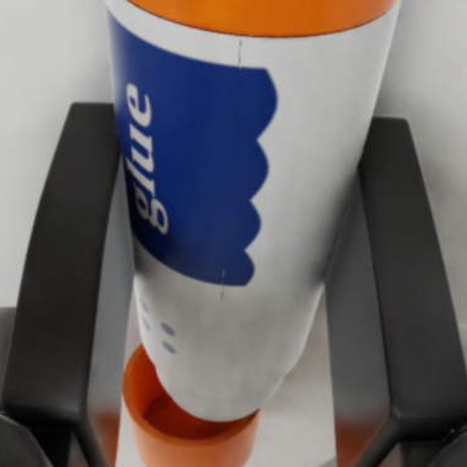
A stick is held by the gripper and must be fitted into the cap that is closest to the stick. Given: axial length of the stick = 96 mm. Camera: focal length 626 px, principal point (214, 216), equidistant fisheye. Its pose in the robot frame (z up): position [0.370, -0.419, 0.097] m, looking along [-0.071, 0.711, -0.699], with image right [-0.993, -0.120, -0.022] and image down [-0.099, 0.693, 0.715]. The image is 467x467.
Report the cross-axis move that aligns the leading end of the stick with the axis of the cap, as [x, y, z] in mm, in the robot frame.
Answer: [4.9, 0.5, 0.3]

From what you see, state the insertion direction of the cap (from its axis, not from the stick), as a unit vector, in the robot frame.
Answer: [-0.10, 0.99, 0.00]

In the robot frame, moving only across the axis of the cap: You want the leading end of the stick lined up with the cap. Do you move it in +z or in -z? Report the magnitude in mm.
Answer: +z, 0.3 mm

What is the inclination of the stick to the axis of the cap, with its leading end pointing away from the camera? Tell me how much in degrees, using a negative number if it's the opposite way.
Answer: 4.0

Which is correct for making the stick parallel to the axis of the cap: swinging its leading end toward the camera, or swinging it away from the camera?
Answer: Toward

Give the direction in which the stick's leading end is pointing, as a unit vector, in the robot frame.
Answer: [-0.09, 0.99, -0.07]
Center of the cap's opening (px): (193, 381)
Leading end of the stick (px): (219, 368)
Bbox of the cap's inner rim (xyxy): [129, 328, 257, 440]
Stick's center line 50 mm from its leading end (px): (236, 180)
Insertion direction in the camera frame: [-0.02, 0.70, 0.72]
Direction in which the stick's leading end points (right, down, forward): [-0.03, 0.65, 0.76]
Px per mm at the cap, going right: 5.3
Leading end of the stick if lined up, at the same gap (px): (193, 369)
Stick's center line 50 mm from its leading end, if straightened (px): (229, 160)
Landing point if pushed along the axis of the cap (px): (219, 380)
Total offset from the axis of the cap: 4.9 mm
